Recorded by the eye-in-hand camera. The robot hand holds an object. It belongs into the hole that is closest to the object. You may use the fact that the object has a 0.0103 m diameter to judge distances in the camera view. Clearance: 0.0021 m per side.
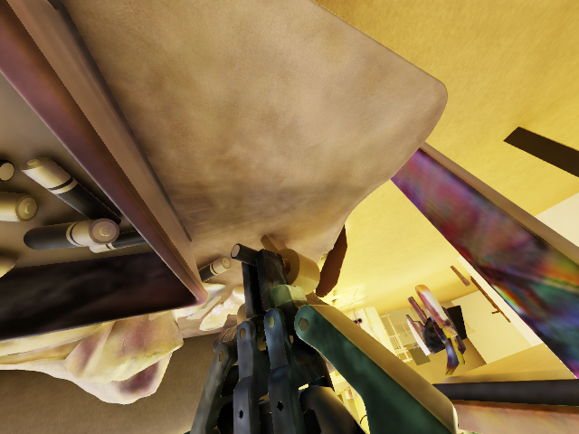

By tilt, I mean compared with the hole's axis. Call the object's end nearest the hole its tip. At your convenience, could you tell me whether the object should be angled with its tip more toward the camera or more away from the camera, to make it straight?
Away
